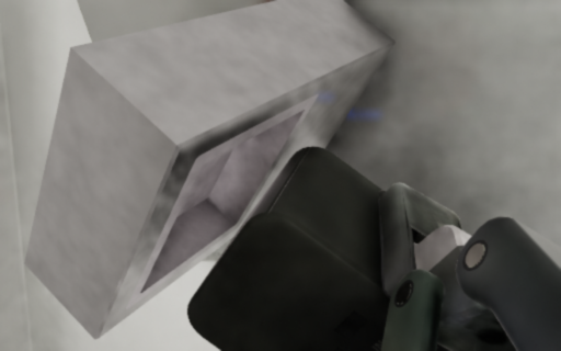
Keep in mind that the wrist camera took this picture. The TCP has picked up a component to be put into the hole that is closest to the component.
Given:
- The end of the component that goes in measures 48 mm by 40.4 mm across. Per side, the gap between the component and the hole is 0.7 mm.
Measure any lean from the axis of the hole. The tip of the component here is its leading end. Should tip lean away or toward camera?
away
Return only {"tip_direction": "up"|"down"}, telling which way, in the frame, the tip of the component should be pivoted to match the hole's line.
{"tip_direction": "up"}
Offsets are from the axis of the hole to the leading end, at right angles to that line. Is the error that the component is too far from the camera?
Yes
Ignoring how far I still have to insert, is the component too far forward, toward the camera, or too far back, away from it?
It's too far back.
